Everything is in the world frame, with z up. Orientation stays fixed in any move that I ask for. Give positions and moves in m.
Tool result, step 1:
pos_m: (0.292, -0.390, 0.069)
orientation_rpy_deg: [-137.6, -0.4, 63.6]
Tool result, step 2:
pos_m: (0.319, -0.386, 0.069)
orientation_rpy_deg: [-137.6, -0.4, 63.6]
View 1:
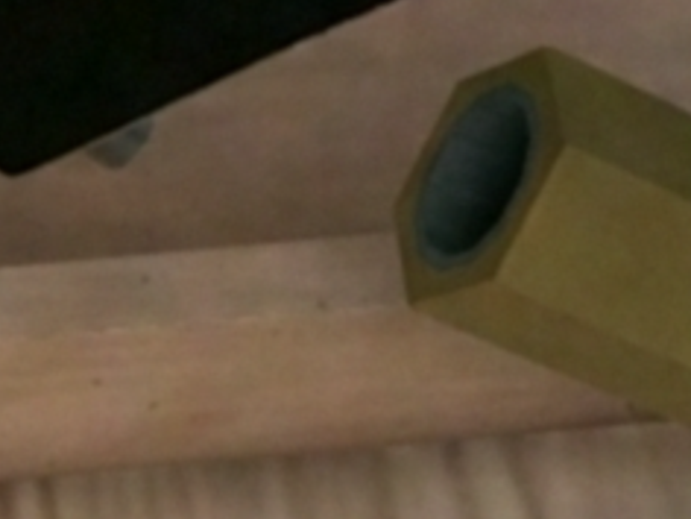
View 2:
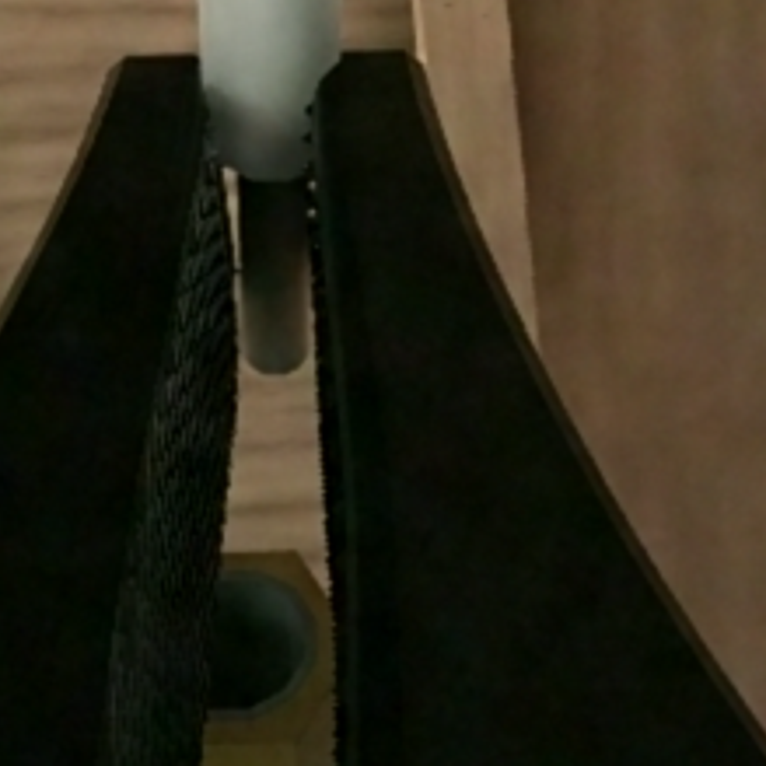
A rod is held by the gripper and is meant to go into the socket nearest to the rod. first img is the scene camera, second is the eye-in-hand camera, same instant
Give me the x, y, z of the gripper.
(0.319, -0.386, 0.069)
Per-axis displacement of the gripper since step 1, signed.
(0.027, 0.004, 0.000)
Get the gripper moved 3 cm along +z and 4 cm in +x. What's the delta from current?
(0.040, 0.000, 0.030)
